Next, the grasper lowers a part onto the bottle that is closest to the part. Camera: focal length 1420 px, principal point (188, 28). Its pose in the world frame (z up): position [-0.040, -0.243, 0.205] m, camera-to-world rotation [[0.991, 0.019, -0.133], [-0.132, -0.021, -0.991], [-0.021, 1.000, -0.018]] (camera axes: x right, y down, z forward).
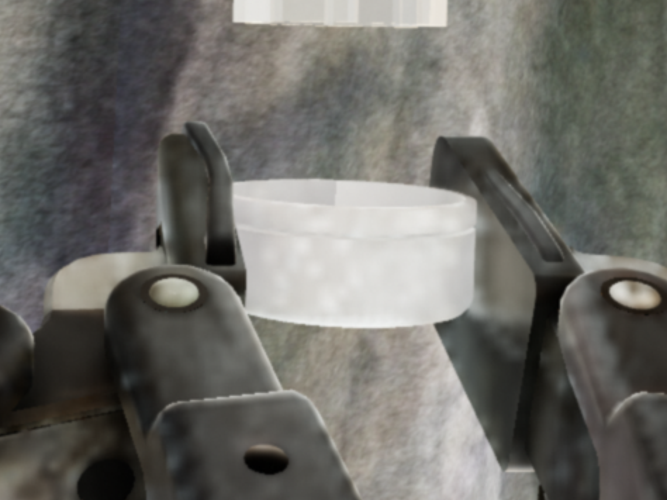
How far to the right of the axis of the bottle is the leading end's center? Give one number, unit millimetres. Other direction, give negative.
+1
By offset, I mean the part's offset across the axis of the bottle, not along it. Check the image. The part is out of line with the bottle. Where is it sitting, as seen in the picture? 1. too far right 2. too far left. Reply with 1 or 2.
1
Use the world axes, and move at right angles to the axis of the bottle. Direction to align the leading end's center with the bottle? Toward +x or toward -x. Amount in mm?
1 mm -x
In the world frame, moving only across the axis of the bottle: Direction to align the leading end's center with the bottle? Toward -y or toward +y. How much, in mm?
Unclear from this view: somewhere between 8 mm -y and 10 mm +y. I'd look again from closer, or from another side.
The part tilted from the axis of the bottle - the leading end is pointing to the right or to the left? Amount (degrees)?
0 degrees
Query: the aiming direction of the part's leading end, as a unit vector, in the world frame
[0.01, 0.01, -1.00]
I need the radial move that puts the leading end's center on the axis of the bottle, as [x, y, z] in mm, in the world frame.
[-0.6, 0.1, 0.0]
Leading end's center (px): (343, 192)
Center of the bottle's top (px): (340, 24)
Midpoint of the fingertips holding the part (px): (317, 209)
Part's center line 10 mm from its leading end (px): (340, 284)
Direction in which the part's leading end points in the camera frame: [0.03, -1.00, 0.01]
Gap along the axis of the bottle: 18 mm
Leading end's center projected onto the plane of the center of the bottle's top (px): (346, 24)
